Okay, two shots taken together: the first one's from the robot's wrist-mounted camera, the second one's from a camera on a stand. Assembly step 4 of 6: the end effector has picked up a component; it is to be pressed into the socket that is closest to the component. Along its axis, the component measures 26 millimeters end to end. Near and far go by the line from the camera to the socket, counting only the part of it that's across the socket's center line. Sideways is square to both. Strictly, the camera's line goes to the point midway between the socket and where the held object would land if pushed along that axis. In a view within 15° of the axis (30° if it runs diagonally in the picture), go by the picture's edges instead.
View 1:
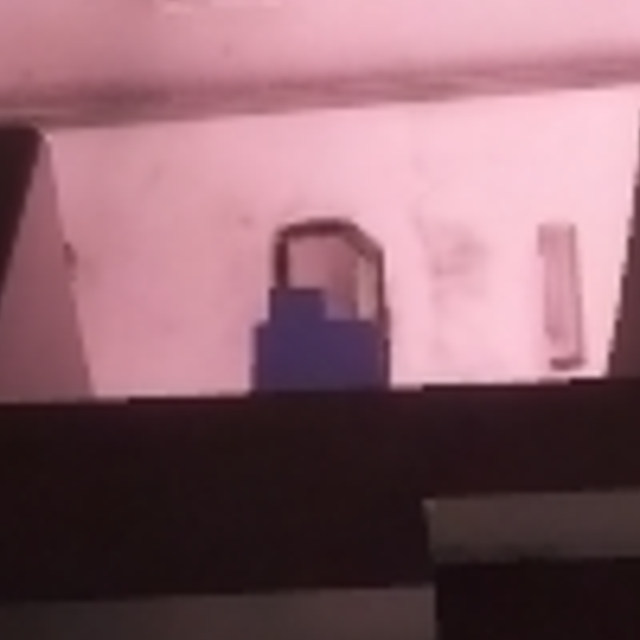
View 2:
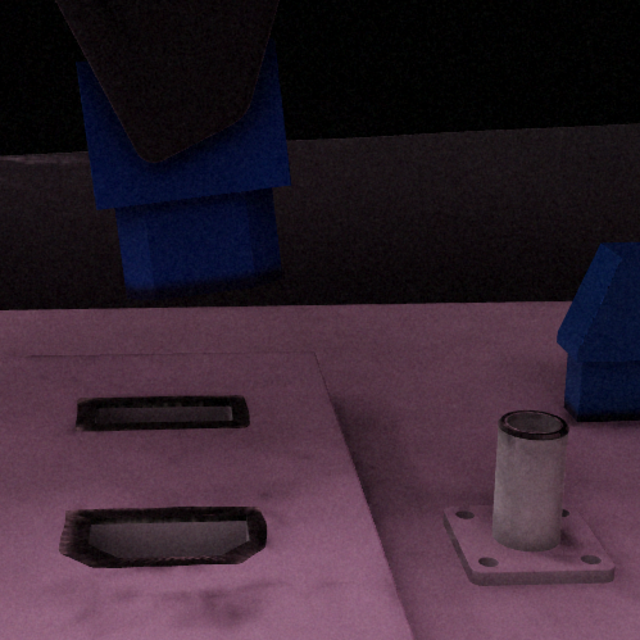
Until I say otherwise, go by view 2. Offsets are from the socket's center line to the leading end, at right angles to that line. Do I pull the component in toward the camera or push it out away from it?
Pull it in toward the camera, 6.2 mm.
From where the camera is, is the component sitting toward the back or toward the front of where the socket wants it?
back
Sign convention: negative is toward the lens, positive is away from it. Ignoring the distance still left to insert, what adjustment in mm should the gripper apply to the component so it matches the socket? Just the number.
-6.2
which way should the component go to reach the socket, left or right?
left
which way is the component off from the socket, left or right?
right
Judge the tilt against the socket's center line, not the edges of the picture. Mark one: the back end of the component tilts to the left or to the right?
left
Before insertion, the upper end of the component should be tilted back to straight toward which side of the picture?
Right
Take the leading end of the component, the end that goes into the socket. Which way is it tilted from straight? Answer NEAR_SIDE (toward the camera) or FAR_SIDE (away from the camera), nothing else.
NEAR_SIDE
